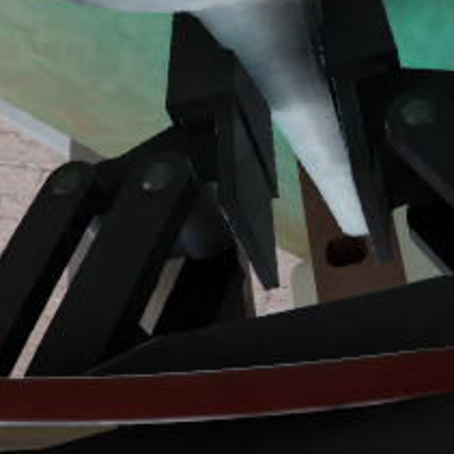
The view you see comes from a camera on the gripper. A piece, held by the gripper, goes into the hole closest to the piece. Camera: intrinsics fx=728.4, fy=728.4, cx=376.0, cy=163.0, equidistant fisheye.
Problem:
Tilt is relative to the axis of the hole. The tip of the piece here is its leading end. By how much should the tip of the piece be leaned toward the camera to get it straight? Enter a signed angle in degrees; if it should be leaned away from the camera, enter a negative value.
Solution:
14°
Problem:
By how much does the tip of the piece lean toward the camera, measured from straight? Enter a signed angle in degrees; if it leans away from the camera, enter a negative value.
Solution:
-14°
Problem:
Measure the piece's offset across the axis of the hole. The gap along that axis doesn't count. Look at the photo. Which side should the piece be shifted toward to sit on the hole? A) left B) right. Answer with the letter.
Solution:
A
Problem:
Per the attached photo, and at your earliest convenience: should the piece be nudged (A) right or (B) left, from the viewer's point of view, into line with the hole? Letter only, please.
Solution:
B
